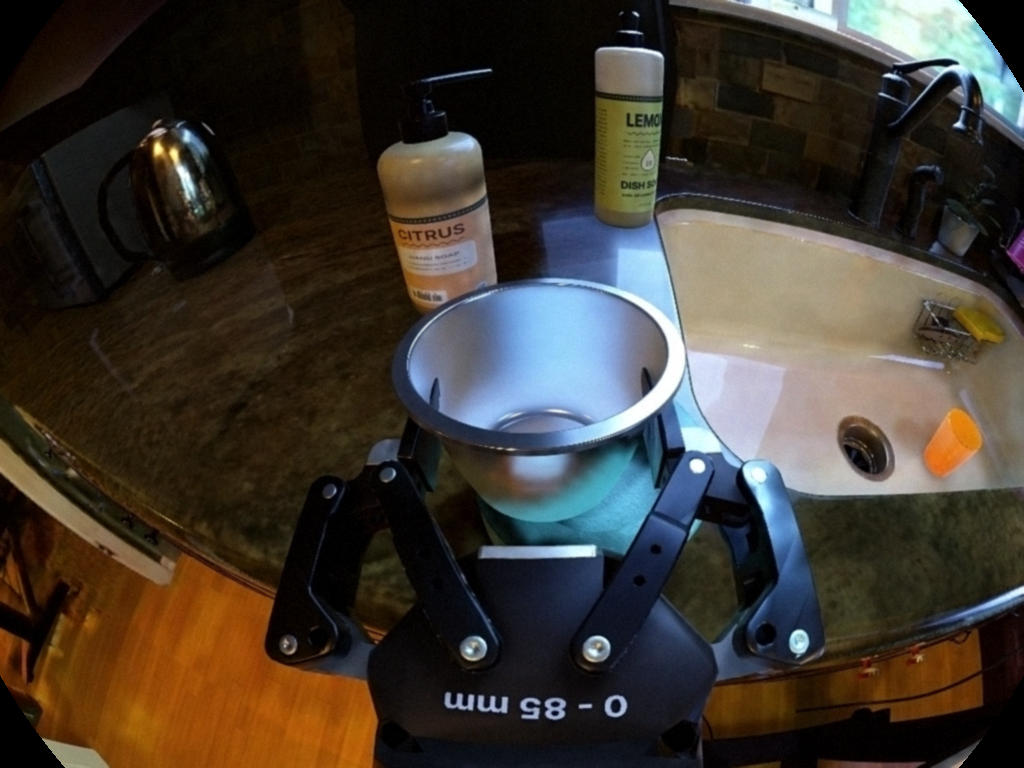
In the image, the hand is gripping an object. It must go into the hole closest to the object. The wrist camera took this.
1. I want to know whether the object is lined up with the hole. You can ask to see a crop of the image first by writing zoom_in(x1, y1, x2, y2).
zoom_in(290, 250, 730, 690)
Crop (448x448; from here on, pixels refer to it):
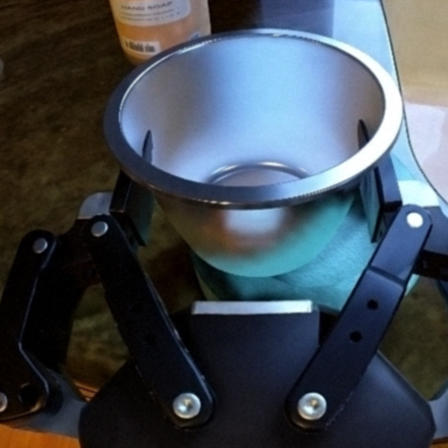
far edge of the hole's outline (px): x=311, y=149
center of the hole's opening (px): x=310, y=211
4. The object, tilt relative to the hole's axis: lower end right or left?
right
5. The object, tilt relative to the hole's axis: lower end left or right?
right
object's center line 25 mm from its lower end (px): x=256, y=169
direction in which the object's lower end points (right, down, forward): [0.10, 0.78, 0.62]
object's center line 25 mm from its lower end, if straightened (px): x=258, y=177
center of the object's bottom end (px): x=259, y=215
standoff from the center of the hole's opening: 7 mm
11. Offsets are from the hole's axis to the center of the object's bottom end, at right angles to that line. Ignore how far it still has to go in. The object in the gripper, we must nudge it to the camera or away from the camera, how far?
Away from the camera, 8 mm.
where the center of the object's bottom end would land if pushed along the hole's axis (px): x=259, y=223
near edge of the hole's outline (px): x=306, y=286
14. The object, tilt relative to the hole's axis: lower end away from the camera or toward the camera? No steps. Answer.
toward
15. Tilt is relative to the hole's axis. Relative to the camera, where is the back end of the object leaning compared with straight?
Away from the camera
